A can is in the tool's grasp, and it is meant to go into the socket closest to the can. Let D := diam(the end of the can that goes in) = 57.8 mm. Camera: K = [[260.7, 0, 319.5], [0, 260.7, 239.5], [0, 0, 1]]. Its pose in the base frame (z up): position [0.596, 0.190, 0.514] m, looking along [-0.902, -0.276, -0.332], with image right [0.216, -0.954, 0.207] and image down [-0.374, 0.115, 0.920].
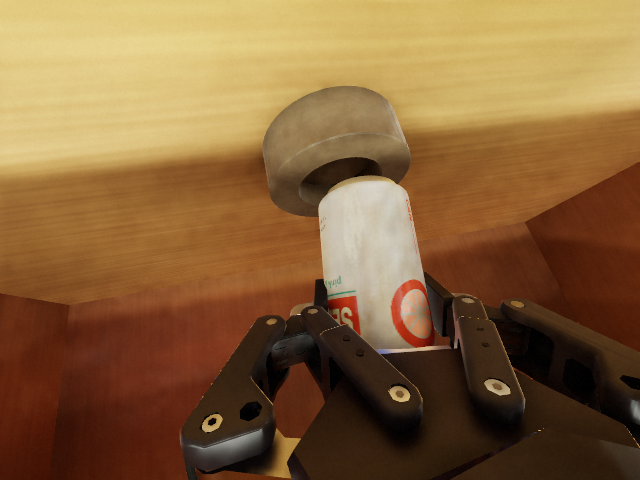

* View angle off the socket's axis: 60°
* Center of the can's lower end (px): (360, 193)
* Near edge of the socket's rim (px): (332, 161)
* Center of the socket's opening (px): (340, 185)
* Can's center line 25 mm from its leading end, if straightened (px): (371, 227)
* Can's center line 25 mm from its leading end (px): (365, 229)
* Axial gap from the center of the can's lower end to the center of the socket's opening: 15 mm

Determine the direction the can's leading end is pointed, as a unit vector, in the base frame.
[0.07, -0.13, -0.99]

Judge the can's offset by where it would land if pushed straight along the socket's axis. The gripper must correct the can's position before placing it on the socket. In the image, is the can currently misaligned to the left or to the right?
To the right

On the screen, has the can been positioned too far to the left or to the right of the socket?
It has been positioned too far to the right.

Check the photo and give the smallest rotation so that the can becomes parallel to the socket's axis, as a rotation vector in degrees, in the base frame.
[7, 4, 0]
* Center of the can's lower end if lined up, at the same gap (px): (345, 203)

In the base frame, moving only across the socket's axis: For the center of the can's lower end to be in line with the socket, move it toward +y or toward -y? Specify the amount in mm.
7 mm +y

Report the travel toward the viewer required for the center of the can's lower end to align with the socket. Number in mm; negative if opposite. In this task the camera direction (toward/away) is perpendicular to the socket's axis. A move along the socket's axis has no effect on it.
-8
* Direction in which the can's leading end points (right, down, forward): [-0.07, -0.95, 0.30]
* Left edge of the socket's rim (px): (300, 197)
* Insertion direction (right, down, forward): [-0.21, -0.92, 0.33]
